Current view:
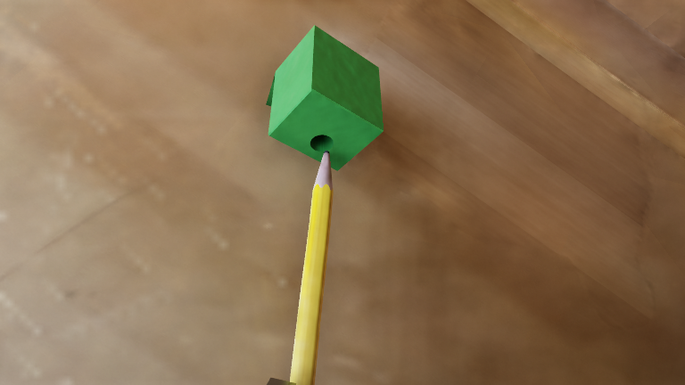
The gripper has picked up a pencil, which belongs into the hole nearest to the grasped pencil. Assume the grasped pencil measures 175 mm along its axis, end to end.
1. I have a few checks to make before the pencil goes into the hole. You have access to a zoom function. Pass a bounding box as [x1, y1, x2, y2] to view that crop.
[250, 100, 350, 200]
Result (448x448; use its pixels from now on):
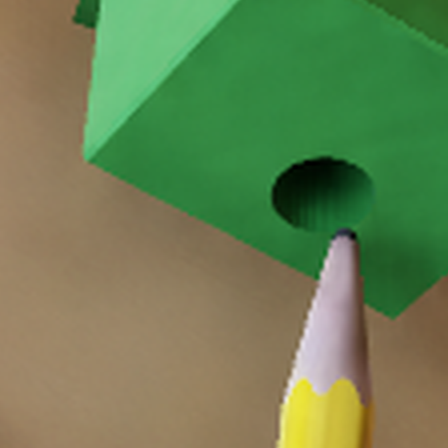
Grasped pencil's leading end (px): (346, 229)
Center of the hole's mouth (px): (323, 195)
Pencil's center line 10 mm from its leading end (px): (334, 335)
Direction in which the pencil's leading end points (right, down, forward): [0.08, -0.86, 0.50]
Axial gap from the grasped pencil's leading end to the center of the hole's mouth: 0.17 cm
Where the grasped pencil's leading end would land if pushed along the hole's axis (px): (347, 214)
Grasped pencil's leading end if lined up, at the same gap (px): (323, 211)
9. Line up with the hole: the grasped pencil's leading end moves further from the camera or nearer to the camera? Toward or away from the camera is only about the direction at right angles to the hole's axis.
Nearer
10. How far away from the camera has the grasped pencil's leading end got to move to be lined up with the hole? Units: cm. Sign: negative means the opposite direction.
-0.20
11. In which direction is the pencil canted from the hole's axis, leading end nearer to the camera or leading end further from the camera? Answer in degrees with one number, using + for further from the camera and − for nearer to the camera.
-10
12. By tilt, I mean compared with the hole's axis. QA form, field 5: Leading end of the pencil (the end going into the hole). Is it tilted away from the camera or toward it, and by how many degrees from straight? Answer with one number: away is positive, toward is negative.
-10°
